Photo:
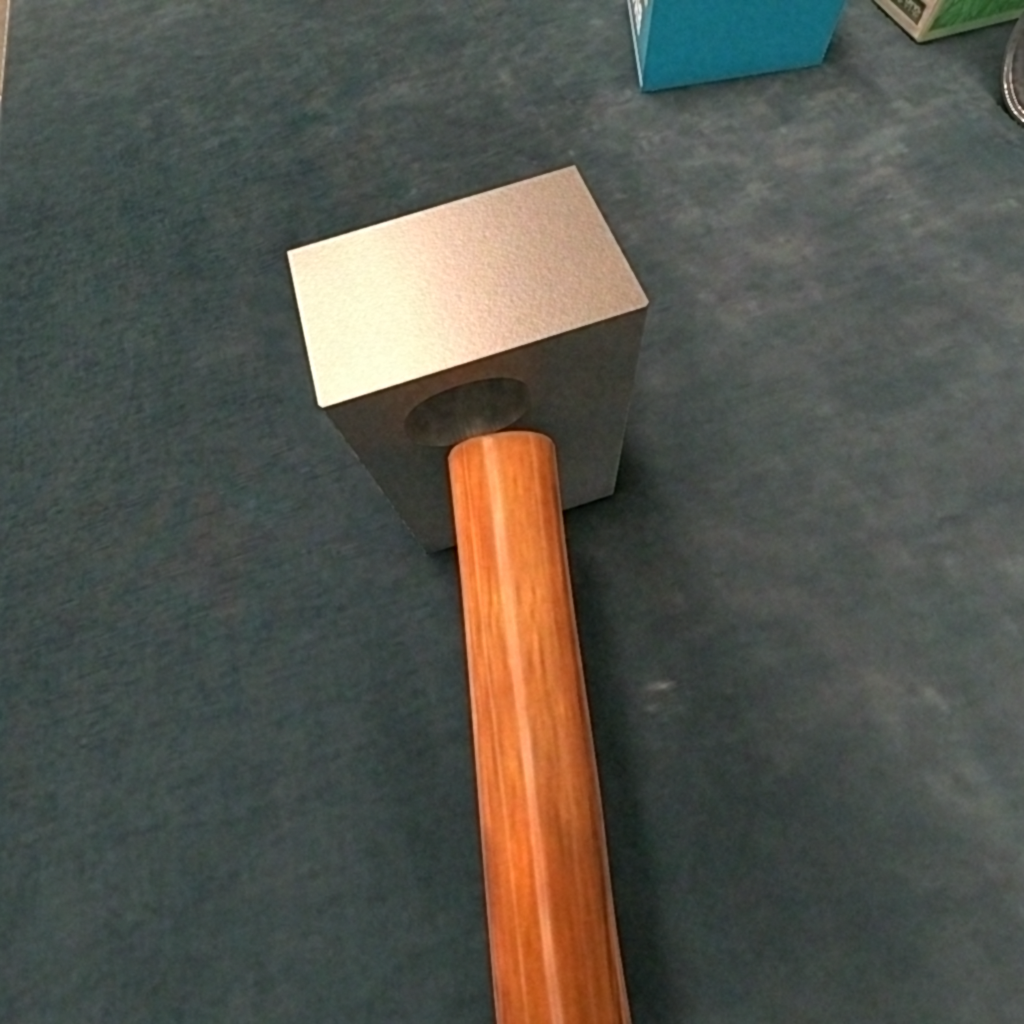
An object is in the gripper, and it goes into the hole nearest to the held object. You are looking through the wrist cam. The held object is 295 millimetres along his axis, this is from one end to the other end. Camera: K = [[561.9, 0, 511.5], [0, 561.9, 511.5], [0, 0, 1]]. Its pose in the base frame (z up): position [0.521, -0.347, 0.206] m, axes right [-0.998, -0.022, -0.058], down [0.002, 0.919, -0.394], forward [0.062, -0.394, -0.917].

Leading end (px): (500, 447)
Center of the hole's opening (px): (468, 414)
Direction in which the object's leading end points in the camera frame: [-0.12, -0.94, 0.33]
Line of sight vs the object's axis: 64 deg
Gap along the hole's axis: 6.6 mm
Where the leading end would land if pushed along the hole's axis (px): (493, 427)
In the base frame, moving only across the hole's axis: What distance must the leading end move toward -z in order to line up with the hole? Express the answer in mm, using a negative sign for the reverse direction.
-9.4
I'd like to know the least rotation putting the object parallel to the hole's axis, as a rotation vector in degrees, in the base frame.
[4, 1, 11]
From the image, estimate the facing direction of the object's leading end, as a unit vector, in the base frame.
[0.14, -0.99, 0.07]
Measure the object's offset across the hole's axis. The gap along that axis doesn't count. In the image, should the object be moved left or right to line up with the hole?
Left
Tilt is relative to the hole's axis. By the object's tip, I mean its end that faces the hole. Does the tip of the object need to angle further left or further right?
Further left
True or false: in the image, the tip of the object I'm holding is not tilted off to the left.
True
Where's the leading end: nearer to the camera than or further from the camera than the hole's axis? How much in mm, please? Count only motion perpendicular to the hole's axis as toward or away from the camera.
Further, 9.8 mm
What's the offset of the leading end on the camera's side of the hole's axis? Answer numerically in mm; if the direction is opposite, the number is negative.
-9.8
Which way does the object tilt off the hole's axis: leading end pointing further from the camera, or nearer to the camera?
Nearer
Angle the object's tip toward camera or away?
away
